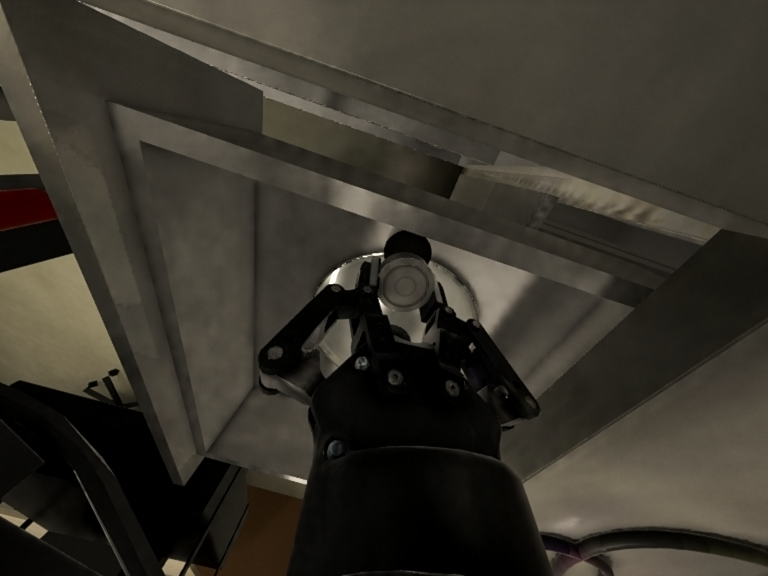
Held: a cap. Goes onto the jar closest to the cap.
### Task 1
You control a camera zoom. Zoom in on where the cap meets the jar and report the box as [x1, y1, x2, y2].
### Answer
[340, 200, 460, 320]
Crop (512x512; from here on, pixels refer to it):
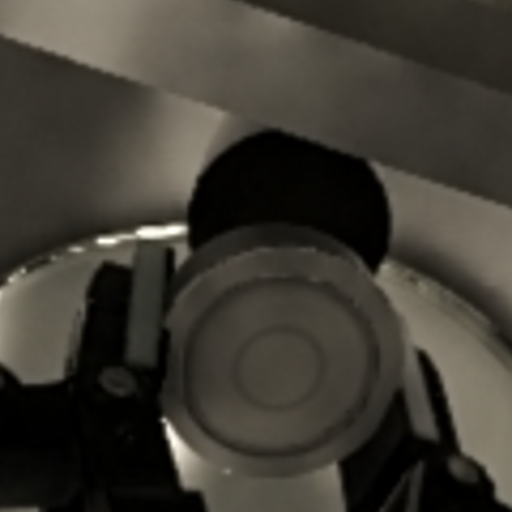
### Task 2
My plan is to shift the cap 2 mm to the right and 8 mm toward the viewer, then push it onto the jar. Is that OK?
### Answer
No. Swing the cap's back end 9° to the left and 4° away from the viewer, pivoting on its leading end. Then make that move, and push it straight on.
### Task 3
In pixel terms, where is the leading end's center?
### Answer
(268, 338)
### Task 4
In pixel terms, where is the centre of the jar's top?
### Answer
(287, 230)
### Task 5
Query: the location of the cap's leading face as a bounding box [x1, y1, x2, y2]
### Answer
[151, 223, 385, 441]
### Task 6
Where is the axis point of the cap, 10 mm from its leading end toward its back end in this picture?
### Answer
(276, 362)
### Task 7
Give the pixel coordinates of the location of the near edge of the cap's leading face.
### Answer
(275, 223)
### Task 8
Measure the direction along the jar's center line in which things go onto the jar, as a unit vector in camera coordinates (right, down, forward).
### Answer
[0.11, -0.48, 0.87]
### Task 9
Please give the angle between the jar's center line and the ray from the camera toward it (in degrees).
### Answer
20
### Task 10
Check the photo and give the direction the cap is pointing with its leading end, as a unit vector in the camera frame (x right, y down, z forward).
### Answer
[-0.06, -0.43, 0.90]
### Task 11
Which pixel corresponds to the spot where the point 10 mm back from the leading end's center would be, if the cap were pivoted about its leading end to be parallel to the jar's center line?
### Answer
(266, 365)
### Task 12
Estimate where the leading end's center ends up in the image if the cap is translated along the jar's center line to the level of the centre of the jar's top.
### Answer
(274, 265)
